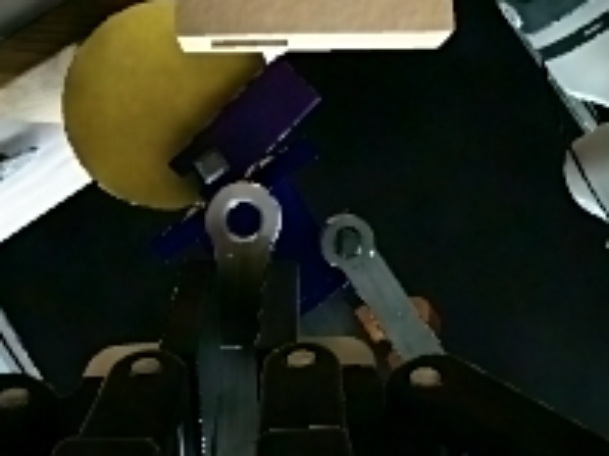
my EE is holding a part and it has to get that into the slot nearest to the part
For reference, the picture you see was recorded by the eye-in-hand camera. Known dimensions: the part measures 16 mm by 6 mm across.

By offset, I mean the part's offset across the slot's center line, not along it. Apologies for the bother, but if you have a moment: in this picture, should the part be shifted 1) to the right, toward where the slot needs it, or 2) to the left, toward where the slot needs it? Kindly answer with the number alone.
1
